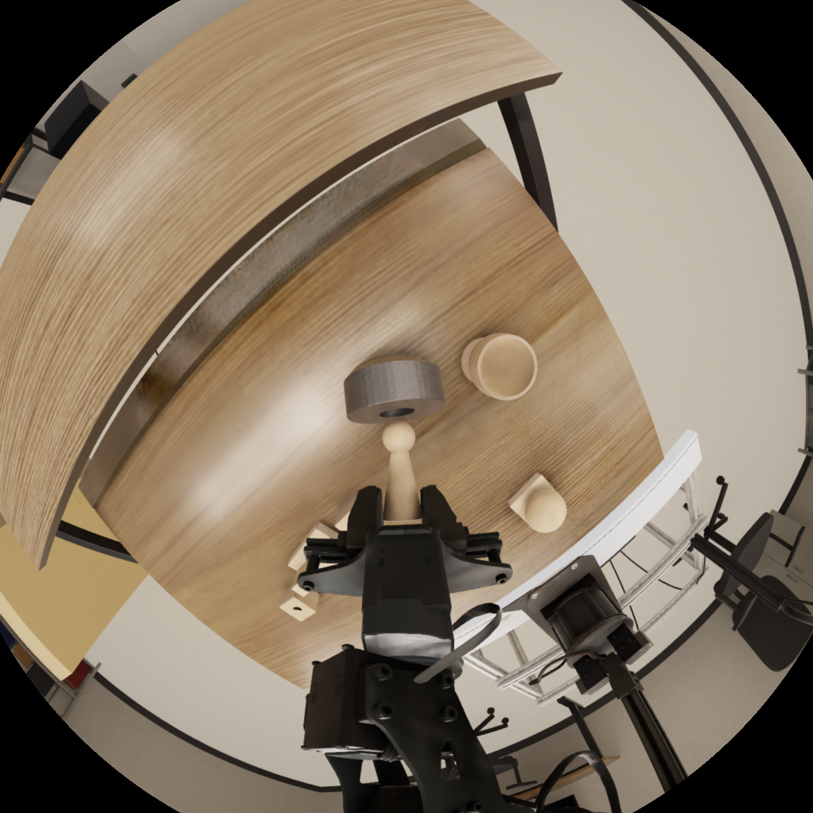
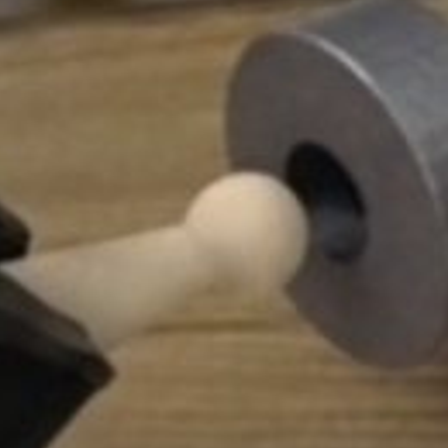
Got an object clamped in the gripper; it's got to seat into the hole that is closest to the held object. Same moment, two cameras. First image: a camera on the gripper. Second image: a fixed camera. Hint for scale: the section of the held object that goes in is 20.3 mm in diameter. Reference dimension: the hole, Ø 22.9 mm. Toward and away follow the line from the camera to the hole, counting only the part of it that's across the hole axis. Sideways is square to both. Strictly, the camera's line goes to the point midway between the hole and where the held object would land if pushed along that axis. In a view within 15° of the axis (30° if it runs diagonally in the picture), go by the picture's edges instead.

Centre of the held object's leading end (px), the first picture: [398, 421]
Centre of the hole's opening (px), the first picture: [397, 412]
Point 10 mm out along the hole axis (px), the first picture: [399, 428]
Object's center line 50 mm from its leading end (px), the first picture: [401, 502]
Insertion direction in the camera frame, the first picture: [-0.14, -0.96, 0.23]
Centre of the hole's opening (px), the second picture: [325, 203]
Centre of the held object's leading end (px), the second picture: [298, 213]
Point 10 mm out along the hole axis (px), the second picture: [278, 227]
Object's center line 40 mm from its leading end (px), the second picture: [65, 311]
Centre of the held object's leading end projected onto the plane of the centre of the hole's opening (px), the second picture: [324, 199]
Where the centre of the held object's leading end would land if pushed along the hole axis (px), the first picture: [396, 412]

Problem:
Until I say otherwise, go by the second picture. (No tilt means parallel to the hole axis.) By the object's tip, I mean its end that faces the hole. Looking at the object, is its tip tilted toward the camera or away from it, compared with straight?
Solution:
toward

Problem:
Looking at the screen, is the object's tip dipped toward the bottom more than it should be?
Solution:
Yes

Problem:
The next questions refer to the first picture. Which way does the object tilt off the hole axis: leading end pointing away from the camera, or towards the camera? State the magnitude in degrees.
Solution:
Away, 1°
